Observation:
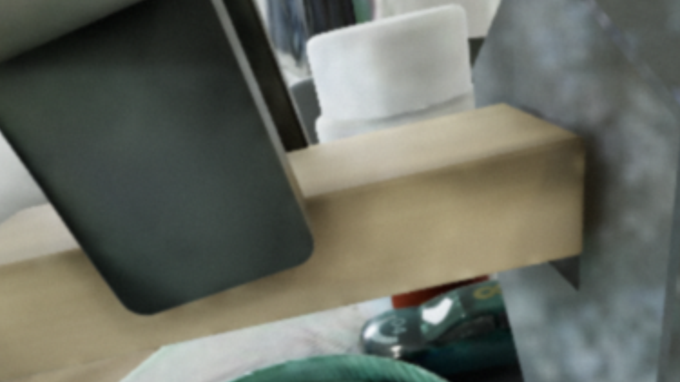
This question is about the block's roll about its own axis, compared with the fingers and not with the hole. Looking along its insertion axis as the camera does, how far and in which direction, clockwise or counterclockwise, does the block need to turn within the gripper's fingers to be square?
It needs to turn 2.9° clockwise in the fingers.
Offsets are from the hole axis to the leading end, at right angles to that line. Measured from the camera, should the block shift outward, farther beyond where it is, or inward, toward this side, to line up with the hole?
Outward
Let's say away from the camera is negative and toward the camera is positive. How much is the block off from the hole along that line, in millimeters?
+8 mm
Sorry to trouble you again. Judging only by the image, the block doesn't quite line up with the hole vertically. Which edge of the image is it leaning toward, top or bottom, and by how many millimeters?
Top, 5 mm
